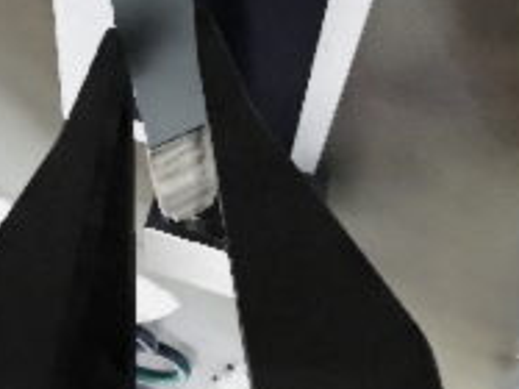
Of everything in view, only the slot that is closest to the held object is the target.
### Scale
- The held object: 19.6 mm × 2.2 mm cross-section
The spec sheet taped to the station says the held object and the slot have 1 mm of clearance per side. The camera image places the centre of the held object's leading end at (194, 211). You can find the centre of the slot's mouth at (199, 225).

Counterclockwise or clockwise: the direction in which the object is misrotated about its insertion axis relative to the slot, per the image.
counterclockwise
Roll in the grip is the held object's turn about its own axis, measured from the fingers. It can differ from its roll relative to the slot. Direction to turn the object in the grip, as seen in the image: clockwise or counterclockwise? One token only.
clockwise
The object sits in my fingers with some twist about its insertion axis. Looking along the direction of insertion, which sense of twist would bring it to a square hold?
Clockwise
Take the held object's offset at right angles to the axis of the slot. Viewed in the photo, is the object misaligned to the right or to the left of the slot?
Left
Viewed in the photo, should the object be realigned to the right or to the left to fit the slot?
Right
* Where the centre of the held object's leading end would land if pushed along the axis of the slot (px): (193, 225)
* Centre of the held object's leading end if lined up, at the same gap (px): (200, 212)
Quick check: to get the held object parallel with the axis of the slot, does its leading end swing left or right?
Left
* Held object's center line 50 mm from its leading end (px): (176, 121)
